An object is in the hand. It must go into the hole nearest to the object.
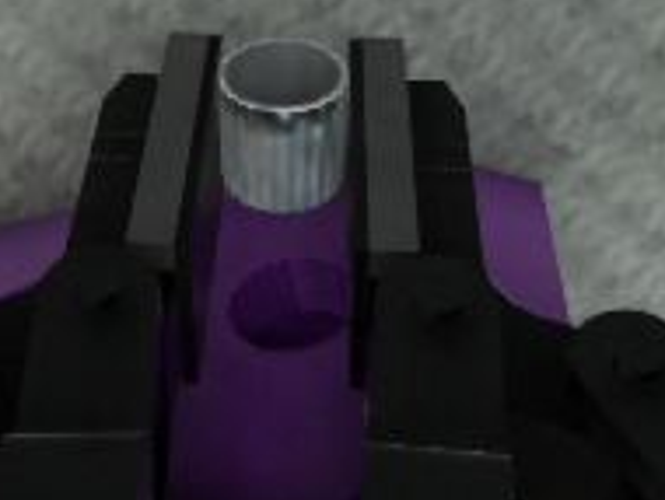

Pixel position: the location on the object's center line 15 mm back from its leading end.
(282, 78)

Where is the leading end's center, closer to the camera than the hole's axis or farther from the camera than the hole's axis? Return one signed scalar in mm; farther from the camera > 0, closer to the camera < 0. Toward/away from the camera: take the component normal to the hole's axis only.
4

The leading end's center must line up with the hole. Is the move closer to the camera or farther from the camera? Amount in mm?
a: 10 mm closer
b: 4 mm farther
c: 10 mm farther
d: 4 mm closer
d

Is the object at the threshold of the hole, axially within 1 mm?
No

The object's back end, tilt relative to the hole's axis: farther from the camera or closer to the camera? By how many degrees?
Closer, 2°

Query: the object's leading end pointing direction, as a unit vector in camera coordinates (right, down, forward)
[0.02, 0.88, 0.47]

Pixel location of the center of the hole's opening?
(292, 302)

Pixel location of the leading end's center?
(283, 177)

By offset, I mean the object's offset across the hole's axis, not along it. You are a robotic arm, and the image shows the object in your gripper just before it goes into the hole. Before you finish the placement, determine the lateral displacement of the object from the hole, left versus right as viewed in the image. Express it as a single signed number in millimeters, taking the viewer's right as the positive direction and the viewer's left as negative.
+2 mm

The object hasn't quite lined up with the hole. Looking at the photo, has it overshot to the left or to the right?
It has overshot to the right.

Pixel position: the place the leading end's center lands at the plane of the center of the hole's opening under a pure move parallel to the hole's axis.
(304, 275)

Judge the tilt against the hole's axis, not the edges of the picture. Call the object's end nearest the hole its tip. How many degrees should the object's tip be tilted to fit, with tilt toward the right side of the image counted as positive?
10°

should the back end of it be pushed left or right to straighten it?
left
